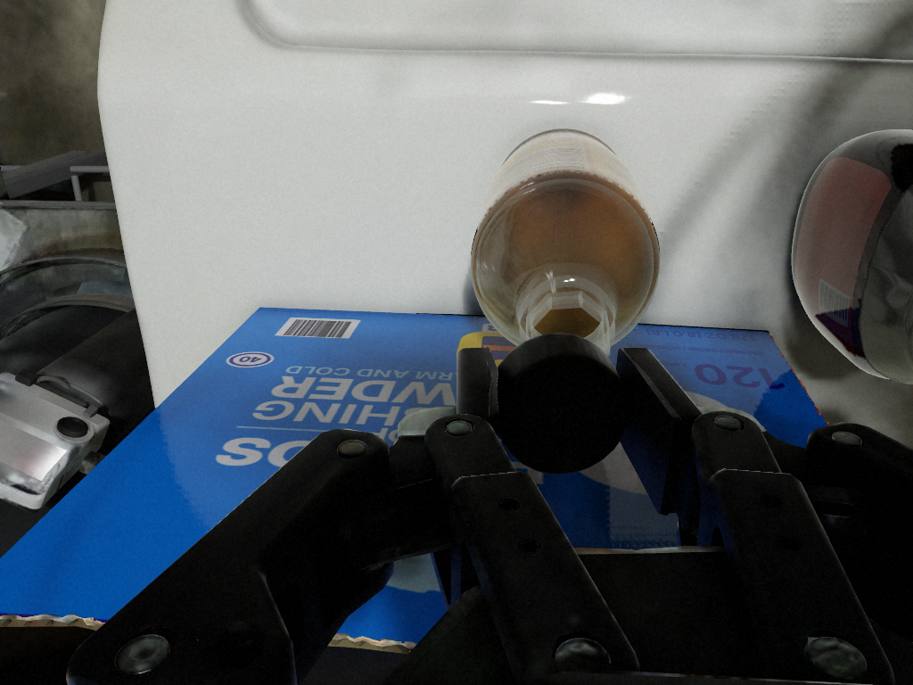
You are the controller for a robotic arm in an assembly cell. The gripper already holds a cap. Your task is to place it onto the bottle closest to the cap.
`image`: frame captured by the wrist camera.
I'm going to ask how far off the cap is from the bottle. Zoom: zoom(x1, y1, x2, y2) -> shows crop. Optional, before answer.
zoom(410, 200, 680, 470)
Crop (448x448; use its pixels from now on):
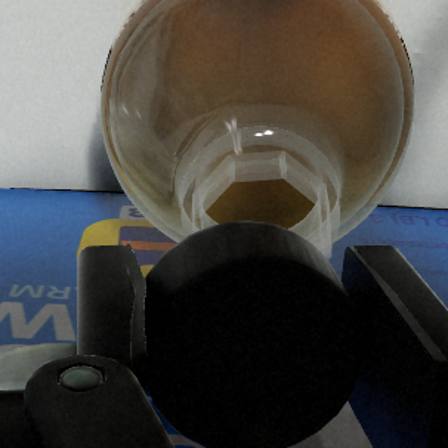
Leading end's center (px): x=238, y=320
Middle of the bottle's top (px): x=262, y=236
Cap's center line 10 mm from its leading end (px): x=251, y=351
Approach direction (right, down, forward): [0.12, -0.41, 0.90]
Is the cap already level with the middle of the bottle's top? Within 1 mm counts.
No
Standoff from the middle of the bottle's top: 37 mm
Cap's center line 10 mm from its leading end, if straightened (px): x=238, y=355
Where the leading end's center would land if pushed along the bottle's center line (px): x=238, y=217
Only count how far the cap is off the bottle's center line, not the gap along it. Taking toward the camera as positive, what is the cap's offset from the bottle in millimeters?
4 mm
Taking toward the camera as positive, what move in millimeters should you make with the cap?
-4 mm
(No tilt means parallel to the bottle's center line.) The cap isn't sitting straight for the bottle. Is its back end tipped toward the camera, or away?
Toward
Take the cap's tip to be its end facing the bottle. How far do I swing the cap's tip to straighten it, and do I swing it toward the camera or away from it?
3°, toward the camera
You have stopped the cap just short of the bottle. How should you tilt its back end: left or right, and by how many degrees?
Left, 10°
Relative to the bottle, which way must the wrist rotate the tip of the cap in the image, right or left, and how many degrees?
Right, 10 degrees
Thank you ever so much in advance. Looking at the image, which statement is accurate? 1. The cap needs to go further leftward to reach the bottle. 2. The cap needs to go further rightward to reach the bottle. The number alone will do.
2
